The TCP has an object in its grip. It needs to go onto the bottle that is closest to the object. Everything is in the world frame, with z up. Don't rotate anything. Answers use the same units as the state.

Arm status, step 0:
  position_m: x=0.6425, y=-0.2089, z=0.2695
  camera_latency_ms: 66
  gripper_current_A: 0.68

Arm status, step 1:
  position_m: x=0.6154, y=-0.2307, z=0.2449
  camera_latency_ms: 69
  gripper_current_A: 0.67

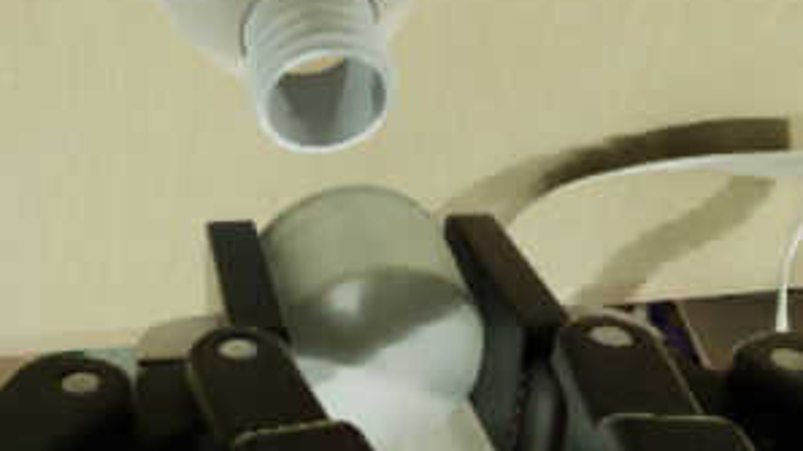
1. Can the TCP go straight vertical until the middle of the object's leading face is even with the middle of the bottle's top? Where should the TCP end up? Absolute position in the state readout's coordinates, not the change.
x=0.6154, y=-0.2307, z=0.2055
